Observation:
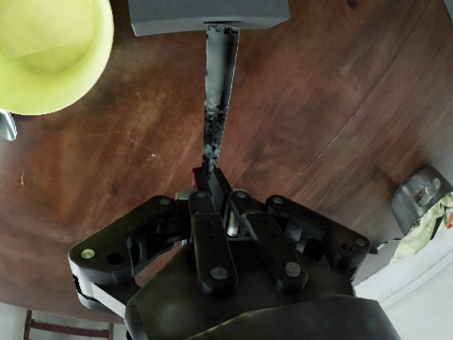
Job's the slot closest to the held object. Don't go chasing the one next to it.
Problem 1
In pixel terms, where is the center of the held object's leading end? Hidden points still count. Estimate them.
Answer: (223, 24)

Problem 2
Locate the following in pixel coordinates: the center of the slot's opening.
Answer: (223, 22)

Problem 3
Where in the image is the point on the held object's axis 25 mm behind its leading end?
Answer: (220, 69)

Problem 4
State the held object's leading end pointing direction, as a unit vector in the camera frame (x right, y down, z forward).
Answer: [0.03, -0.86, -0.50]

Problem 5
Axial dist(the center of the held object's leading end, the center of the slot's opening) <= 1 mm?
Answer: Yes

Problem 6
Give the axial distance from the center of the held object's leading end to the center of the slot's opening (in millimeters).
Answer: 1.0 mm

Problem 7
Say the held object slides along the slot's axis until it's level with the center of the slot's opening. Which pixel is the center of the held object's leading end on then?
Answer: (223, 23)

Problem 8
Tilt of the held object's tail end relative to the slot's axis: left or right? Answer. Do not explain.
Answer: Left

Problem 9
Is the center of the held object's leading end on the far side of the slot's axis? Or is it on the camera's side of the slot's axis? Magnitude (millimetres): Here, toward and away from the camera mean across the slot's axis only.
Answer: Can't tell exactly from this view: probably between 4.0 mm to the camera's side and 7.0 mm to the far side. A closer look or another angle would help.

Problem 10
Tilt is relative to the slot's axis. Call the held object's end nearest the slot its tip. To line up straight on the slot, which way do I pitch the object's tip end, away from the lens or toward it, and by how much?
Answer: Away from the lens, 8°
